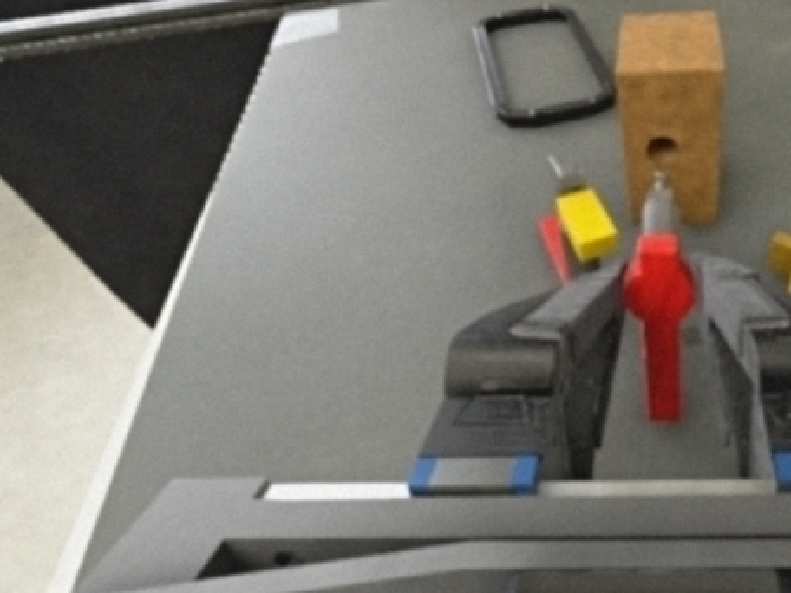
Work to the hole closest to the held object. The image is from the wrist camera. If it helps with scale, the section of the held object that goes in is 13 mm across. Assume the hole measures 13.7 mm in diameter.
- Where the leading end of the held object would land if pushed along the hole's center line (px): [661, 154]
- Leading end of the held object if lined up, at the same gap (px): [662, 176]
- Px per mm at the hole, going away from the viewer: 2.0
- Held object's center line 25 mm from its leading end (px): [660, 211]
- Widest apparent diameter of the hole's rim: 33 px
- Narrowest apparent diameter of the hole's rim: 27 px
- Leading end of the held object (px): [661, 180]
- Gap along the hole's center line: 17 mm
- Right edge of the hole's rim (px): [678, 150]
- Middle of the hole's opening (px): [662, 150]

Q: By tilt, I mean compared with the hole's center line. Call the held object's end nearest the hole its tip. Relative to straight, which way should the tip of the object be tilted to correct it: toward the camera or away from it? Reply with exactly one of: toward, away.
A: toward

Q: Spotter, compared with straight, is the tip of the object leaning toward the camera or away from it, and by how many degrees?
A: Away from the camera, 12°
